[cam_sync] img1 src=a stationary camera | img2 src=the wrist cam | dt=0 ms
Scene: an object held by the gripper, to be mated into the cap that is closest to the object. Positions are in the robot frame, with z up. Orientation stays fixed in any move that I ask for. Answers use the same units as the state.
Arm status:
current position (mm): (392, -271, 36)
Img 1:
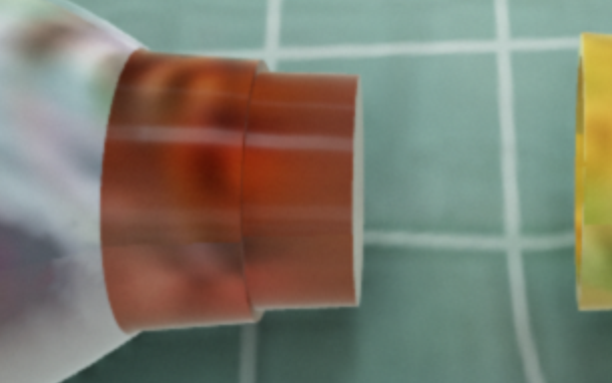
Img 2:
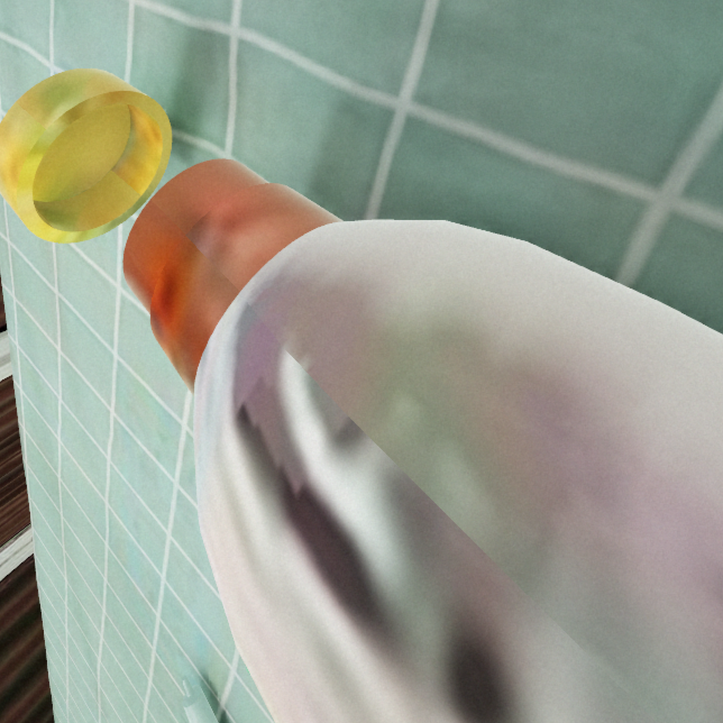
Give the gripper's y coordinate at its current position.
-271 mm
